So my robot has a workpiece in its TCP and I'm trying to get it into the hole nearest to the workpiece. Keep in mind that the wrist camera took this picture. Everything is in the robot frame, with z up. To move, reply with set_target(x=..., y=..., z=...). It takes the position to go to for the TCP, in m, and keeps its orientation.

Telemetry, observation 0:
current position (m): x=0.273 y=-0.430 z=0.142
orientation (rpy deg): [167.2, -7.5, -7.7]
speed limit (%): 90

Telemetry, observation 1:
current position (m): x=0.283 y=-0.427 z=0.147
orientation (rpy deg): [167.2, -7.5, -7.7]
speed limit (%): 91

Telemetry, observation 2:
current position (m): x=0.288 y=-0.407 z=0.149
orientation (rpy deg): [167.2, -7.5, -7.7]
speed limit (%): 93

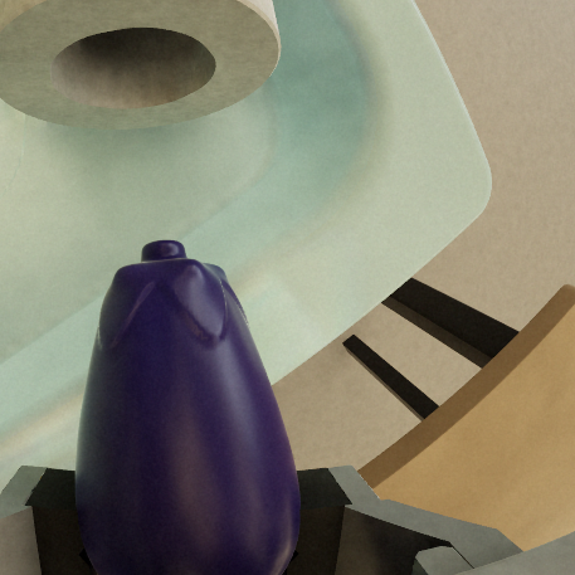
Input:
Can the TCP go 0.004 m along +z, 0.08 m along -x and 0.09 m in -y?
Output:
set_target(x=0.208, y=-0.497, z=0.153)
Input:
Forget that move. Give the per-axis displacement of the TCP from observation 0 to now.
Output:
x=0.015 y=0.023 z=0.007
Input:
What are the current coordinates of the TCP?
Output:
x=0.288 y=-0.407 z=0.149
